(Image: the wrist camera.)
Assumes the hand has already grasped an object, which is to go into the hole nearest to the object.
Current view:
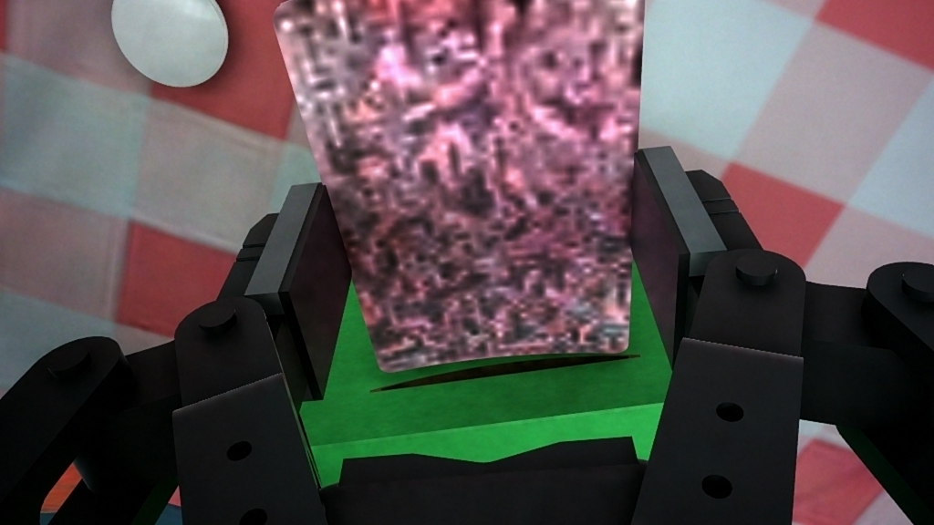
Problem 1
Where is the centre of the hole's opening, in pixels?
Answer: [502, 369]
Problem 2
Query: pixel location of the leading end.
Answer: [502, 359]
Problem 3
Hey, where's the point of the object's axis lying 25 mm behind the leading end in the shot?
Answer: [492, 281]
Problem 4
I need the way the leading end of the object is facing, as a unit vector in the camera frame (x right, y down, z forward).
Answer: [0.12, 0.74, 0.66]
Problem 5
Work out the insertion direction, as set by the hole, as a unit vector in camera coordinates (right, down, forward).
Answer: [0.18, 0.86, 0.48]
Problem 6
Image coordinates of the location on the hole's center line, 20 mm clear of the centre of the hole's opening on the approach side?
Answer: [488, 297]
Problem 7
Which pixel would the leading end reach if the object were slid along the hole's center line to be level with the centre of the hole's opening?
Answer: [504, 368]
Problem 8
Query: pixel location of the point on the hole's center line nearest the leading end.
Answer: [500, 360]
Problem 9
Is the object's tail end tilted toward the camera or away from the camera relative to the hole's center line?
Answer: toward
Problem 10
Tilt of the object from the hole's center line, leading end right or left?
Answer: left
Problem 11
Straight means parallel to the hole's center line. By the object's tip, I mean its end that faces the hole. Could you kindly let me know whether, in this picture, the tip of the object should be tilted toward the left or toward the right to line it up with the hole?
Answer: The tip should be tilted toward the right.
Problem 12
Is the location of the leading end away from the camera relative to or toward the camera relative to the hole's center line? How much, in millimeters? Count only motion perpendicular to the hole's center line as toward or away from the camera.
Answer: 0.0 mm
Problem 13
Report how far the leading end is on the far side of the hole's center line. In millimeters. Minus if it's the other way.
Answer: 0.0
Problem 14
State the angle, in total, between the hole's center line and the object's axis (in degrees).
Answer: 13
